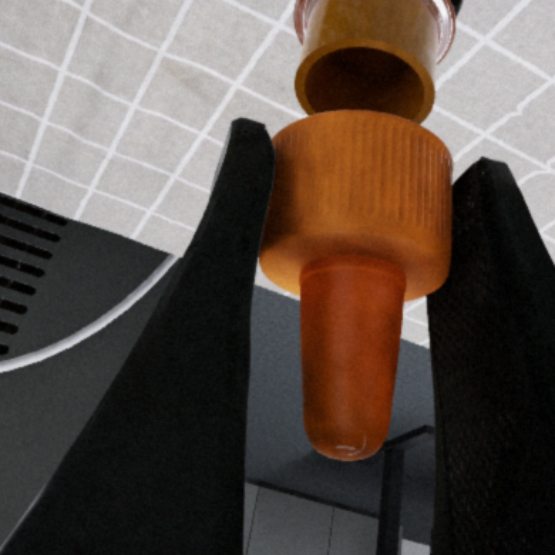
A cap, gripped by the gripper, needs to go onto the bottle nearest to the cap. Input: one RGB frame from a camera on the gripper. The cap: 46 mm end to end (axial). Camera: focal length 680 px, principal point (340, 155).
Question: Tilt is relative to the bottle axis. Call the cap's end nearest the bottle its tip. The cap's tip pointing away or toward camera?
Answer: toward
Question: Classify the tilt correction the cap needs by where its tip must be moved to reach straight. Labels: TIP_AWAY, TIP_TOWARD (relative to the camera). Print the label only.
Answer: TIP_AWAY
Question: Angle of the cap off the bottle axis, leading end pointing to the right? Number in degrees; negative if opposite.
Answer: -4
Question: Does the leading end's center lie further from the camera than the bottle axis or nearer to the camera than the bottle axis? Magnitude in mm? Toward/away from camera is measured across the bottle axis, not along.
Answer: Further, 3.4 mm
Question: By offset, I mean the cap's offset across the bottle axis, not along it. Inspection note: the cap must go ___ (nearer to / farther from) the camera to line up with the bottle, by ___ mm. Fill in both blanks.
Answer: Nearer to, 3.4 mm
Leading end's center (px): (358, 164)
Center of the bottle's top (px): (363, 93)
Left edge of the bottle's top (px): (293, 83)
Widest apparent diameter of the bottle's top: 141 px
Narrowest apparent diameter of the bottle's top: 100 px
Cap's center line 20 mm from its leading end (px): (352, 275)
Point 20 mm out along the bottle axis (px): (350, 181)
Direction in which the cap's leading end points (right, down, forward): [0.06, -0.84, 0.54]
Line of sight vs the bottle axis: 45°
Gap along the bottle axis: 13.6 mm
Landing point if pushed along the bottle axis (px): (366, 107)
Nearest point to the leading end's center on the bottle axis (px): (354, 151)
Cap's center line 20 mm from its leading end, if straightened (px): (343, 267)
